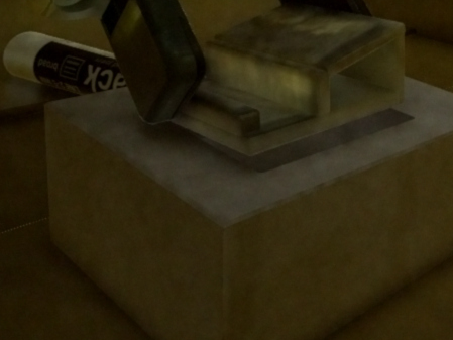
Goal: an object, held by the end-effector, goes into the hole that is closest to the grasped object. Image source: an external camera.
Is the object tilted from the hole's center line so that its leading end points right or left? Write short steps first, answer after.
Leading end at [275, 106]
10 mm back along its center line: [273, 64]
If it were straight, that would be at [276, 64]
The difference has a component of 2.8 px left
At about 4.58 px/mm, that's 2.8 / 4.58 = 0.6 mm
Its back end leans asin(0.6 / 10) = 3° that way, so its leading end points right
So: right
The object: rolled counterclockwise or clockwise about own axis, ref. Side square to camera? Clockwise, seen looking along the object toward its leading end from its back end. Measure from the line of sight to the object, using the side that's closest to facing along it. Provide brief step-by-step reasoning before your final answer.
Across its leading end, its midline runs from [188, 131] to [345, 85]
Square to the camera, that would run from [176, 114] to [366, 99]
So it's rolled about 35° counterclockwise
So: counterclockwise
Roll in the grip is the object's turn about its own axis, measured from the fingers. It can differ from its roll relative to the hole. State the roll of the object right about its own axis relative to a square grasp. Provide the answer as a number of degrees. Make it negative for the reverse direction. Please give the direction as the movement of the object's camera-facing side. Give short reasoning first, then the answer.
Across its leading end, its midline runs from [188, 131] to [345, 85]
Square in the fingers, that would run from [188, 131] to [345, 85]
So it's rolled about 0°
So: 0
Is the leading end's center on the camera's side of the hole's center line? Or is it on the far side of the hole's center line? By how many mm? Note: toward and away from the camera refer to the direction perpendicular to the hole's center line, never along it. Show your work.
Leading end at [275, 106], hole at [284, 112]
Gap along the axis ≈ 2.3 mm
Pushed straight in, it lands at [275, 115]
Its miss has a component of 2.8 px towards the camera
Scale that way ≈ 1.6 px/mm
Offset = 2.8 / 1.6 = 1.7 mm
So: 1.7 mm to the camera's side
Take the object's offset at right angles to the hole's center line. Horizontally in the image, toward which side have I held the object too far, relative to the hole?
The left.
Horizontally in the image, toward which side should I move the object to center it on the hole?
The right.
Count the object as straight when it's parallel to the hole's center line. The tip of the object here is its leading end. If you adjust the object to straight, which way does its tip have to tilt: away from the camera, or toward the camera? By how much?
Away from the camera, 3 degrees
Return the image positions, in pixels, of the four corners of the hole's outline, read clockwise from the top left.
[144, 107], [300, 71], [416, 118], [260, 173]
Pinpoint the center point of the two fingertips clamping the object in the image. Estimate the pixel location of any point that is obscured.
[282, 84]
